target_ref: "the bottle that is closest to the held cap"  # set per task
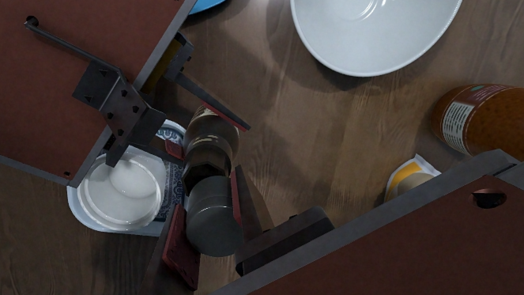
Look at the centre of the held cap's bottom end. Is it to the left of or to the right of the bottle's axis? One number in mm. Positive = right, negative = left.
8
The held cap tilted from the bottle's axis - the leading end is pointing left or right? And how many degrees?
3° left
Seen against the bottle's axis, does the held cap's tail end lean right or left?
Right
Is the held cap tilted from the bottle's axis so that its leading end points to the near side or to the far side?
Near side
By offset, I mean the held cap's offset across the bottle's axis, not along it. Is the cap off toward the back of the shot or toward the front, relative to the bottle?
Toward the back
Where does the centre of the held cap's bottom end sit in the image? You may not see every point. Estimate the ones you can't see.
[218, 201]
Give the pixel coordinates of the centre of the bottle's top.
[204, 183]
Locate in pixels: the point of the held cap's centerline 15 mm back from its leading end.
[218, 218]
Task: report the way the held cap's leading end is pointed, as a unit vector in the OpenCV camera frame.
[-0.05, -0.42, 0.91]
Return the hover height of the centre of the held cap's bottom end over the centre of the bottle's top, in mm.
6
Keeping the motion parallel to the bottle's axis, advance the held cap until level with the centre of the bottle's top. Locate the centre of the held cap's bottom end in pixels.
[218, 196]
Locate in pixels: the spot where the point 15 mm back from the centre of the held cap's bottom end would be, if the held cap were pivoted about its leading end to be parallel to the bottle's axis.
[217, 216]
